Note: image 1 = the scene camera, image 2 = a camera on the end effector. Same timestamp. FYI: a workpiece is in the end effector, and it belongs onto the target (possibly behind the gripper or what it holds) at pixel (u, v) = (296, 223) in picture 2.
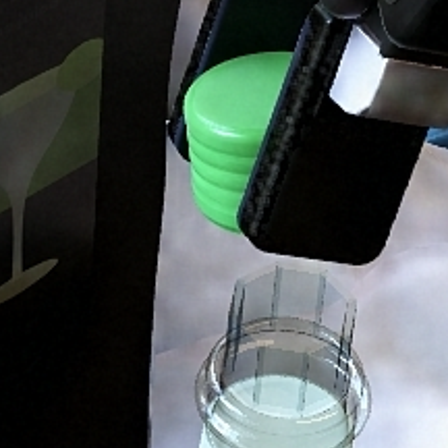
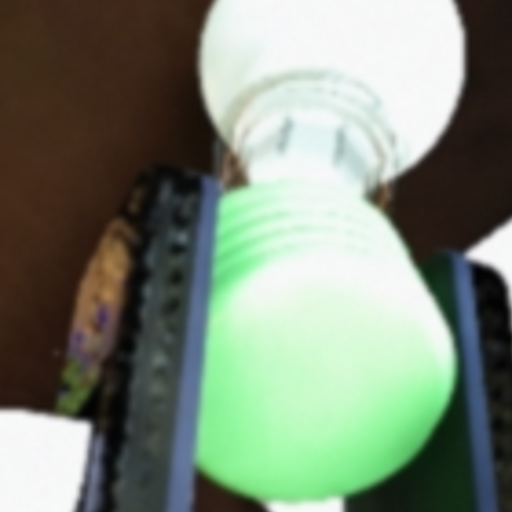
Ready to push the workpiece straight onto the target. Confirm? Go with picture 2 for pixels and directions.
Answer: Not yet. Swing the workpiece's rear end 15° left, pivoting on its leading end. Move the workpiece 5.2 mm farther from the camera. Then guide it straight on.
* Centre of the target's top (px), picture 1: [293, 307]
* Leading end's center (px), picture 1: [280, 193]
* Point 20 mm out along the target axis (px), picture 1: [304, 213]
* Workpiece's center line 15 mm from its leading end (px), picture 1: [270, 106]
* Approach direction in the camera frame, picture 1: [-0.13, 0.68, 0.72]
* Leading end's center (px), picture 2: [280, 290]
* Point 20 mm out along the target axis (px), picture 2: [280, 302]
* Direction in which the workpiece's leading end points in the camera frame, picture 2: [-0.09, -0.45, 0.89]
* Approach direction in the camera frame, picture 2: [0.17, -0.43, 0.88]
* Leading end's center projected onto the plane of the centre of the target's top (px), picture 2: [302, 185]
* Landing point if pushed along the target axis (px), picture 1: [266, 320]
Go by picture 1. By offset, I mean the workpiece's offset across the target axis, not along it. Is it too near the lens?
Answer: Yes
